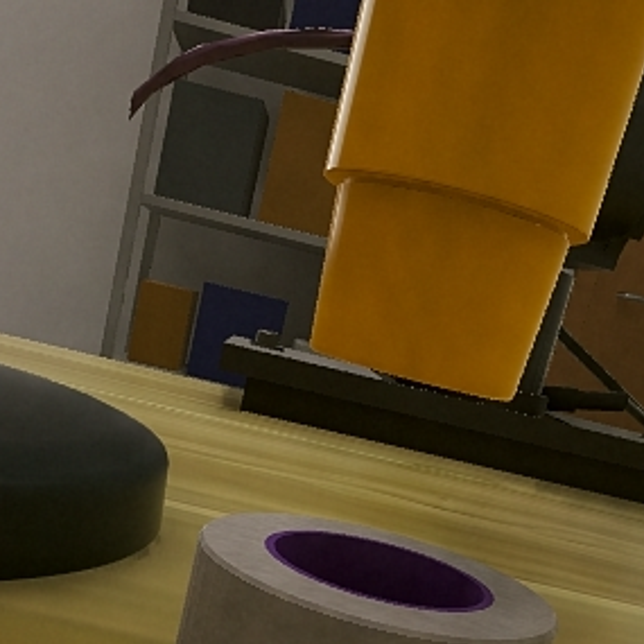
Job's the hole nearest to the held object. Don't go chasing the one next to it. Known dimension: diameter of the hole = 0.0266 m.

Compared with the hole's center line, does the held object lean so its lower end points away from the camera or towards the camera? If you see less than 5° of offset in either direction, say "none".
none
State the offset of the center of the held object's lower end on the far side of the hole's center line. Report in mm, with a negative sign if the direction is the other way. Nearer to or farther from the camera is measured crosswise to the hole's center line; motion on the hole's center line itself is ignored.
-1.6
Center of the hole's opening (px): (379, 567)
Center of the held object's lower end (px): (409, 375)
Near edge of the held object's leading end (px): (407, 379)
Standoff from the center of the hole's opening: 23.6 mm
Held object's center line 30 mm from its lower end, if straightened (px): (479, 103)
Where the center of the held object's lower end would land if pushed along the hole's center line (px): (360, 566)
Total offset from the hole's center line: 2.8 mm
